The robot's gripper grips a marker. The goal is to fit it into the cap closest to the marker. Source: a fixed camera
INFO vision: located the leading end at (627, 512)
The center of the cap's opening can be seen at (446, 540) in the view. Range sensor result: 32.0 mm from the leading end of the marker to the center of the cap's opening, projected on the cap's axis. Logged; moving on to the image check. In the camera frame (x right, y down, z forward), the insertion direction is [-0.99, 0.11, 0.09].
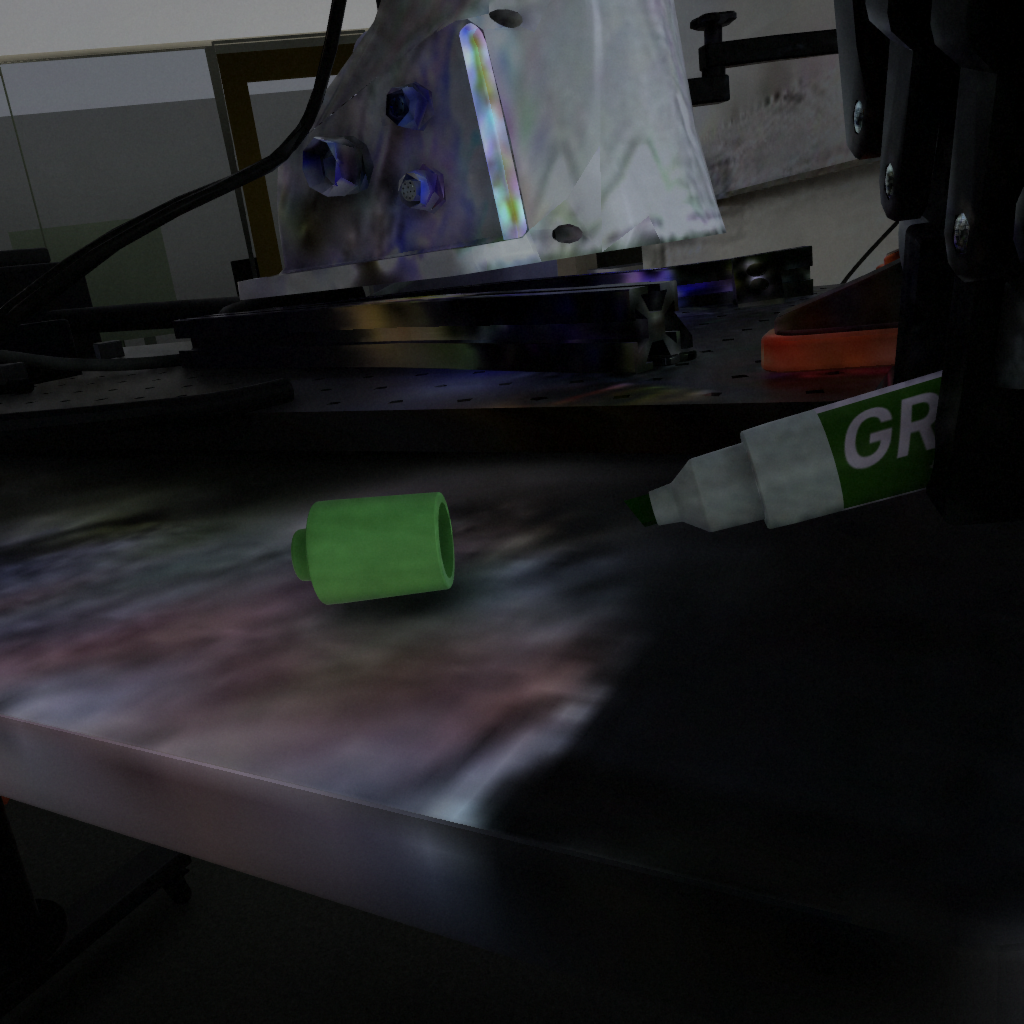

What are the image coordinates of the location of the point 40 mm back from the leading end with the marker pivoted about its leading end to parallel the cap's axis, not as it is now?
(867, 487)
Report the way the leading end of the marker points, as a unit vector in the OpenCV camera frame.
[-0.94, 0.27, 0.22]
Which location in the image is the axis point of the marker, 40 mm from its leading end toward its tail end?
(867, 445)
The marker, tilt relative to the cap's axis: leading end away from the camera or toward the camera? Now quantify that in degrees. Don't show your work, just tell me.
Away, 8 deg
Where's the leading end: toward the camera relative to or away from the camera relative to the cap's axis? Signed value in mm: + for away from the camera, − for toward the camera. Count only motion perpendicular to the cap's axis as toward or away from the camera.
-1.6
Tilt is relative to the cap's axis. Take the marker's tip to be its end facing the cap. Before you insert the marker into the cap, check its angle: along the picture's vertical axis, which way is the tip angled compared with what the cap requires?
Down
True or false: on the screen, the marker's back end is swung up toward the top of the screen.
True
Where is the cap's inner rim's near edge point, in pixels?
(439, 540)
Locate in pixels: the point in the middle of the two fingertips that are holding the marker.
(979, 469)
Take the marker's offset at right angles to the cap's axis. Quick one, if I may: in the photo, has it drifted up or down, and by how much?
Up, 1.5 mm
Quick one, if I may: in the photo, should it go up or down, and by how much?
Down, 1.5 mm
